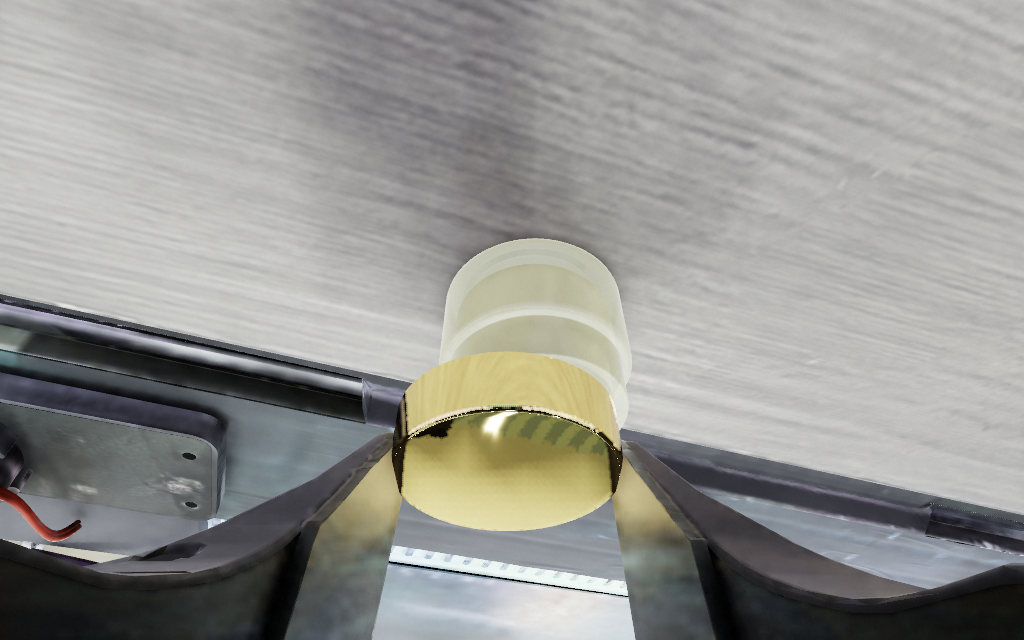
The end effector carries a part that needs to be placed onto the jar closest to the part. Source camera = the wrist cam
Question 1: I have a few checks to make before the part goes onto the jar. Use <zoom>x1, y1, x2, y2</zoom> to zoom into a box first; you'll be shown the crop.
<zoom>310, 130, 730, 550</zoom>
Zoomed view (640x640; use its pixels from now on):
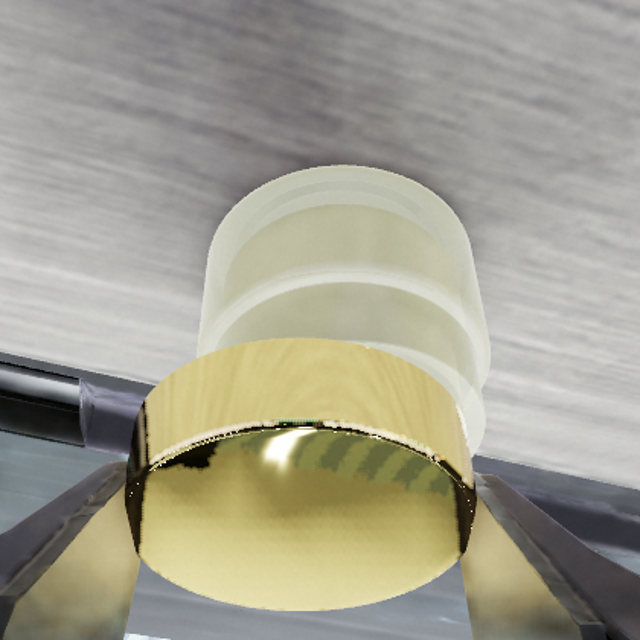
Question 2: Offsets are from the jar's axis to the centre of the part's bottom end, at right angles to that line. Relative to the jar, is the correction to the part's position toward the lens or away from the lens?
Away from the lens
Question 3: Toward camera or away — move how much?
2 mm away from the camera.
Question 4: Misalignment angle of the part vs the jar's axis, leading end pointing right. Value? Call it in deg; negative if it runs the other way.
0
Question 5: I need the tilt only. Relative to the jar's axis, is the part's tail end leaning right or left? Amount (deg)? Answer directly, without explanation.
0°
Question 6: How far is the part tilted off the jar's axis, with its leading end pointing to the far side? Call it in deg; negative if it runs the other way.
0
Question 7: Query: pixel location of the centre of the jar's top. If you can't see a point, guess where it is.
(345, 434)
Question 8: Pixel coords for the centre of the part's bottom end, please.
(300, 448)
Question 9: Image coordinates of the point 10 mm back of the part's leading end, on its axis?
(299, 500)
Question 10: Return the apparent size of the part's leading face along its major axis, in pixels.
333 px
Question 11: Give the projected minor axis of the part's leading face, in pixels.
195 px
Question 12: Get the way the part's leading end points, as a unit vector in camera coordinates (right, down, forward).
[0.00, -0.70, 0.71]
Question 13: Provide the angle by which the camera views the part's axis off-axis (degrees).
55°
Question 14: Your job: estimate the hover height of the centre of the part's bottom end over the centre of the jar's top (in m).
0.004 m
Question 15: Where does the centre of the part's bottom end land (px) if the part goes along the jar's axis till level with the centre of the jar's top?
(300, 426)
